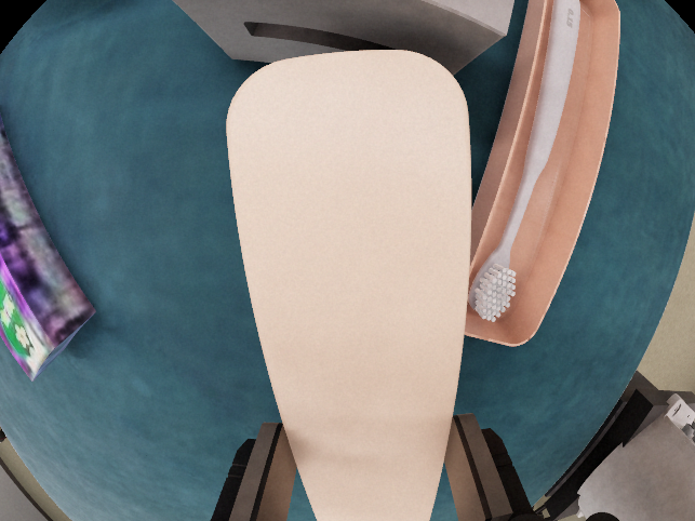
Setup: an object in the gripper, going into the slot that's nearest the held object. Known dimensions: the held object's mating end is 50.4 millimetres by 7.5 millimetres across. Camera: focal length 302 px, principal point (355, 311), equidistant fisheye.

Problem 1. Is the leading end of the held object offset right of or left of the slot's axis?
right
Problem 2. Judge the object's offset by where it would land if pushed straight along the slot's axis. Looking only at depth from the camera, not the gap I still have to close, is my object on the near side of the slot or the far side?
It's on the near side.
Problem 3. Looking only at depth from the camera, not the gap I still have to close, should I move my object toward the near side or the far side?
Toward the far side.
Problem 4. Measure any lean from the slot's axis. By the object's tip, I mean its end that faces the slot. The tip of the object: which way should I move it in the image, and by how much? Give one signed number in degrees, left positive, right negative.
-20°
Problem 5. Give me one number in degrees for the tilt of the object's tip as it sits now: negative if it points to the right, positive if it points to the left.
+20°
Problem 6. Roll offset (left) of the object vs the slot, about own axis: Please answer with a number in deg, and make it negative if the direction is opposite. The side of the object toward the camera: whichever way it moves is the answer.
+4
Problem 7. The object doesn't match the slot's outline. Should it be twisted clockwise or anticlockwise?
clockwise
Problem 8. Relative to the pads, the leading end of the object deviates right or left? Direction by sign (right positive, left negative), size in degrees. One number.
0
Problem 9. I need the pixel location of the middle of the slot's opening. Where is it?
(331, 40)
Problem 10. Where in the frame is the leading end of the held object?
(340, 56)
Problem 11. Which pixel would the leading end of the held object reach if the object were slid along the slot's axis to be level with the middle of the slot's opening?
(361, 1)
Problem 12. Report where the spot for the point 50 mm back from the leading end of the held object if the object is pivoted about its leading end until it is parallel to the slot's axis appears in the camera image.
(280, 271)
